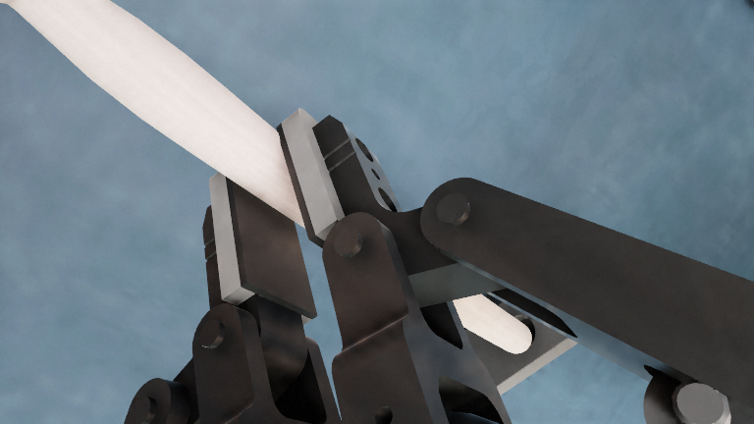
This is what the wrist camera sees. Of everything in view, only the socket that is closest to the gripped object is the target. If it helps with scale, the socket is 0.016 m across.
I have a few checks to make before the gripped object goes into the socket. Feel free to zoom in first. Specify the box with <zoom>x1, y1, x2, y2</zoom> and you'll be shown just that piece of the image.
<zoom>440, 300, 560, 420</zoom>
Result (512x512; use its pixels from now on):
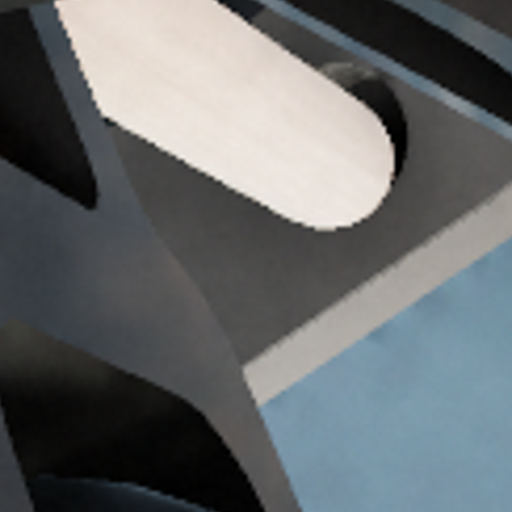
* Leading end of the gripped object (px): (334, 165)
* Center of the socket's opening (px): (339, 136)
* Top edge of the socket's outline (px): (350, 64)
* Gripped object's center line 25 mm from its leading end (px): (251, 106)
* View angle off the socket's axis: 26°
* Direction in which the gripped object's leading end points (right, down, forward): [0.54, 0.42, 0.73]
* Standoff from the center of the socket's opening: 2.5 mm
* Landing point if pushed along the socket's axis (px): (344, 167)
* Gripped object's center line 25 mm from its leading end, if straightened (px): (224, 143)
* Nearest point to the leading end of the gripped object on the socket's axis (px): (329, 133)
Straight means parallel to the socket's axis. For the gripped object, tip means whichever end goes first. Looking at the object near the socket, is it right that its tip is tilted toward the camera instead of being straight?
No
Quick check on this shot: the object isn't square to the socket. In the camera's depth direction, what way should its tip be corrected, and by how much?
Toward the camera, 5°
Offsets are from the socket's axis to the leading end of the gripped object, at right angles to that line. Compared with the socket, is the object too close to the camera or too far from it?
Too close
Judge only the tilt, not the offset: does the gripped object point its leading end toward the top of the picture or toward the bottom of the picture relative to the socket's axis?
Down
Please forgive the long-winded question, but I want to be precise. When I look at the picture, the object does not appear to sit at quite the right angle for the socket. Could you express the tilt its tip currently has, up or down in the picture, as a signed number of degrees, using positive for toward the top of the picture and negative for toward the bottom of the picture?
-10°
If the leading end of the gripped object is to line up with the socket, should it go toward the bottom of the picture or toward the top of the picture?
Up
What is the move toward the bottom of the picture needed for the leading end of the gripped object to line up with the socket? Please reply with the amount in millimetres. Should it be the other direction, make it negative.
-3.2
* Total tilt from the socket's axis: 11°
